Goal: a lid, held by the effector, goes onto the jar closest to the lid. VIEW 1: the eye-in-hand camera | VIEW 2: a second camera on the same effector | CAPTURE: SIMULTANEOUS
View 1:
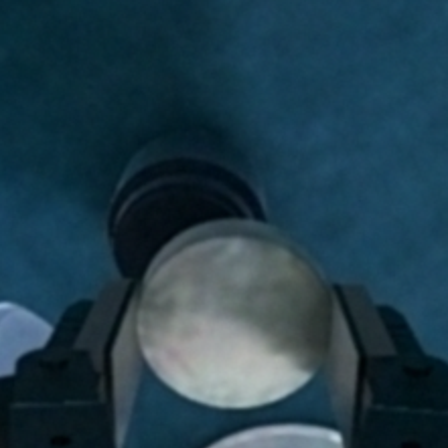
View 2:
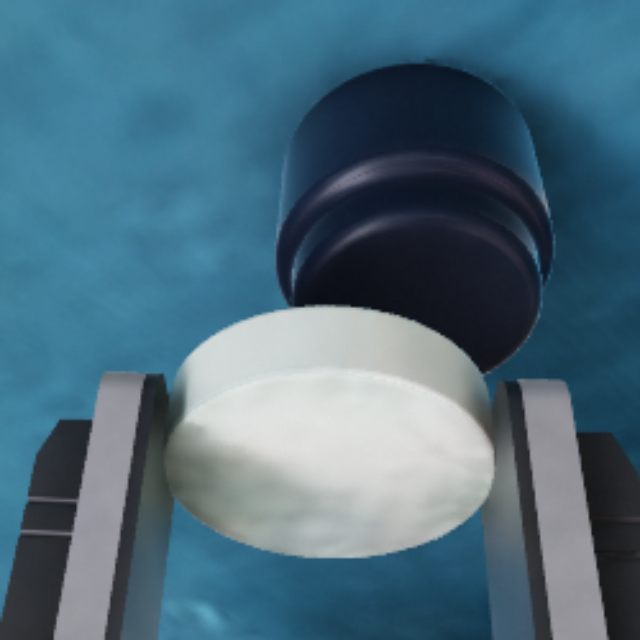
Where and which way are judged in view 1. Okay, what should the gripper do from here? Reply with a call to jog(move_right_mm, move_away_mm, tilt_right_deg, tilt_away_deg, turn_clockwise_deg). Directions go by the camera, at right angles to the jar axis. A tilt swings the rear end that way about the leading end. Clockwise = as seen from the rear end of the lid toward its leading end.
jog(-12.1, -1.1, 1, 4, 0)
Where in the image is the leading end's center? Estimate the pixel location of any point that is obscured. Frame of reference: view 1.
(235, 305)
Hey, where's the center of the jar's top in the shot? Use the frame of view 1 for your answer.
(184, 253)
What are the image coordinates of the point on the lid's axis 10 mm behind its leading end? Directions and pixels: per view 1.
(234, 327)
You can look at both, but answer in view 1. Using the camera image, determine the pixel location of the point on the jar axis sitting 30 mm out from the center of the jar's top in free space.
(174, 321)
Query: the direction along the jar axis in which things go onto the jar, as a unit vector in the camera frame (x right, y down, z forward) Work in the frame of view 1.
[-0.01, -0.26, 0.97]
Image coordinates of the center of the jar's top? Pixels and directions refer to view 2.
(414, 314)
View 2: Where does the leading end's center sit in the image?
(326, 411)
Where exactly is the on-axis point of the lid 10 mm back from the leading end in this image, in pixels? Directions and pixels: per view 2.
(325, 477)
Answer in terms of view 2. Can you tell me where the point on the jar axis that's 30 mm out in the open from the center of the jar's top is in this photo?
(425, 484)
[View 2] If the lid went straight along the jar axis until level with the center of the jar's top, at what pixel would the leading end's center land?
(328, 304)
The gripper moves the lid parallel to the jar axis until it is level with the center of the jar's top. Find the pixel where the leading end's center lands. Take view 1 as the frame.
(235, 261)
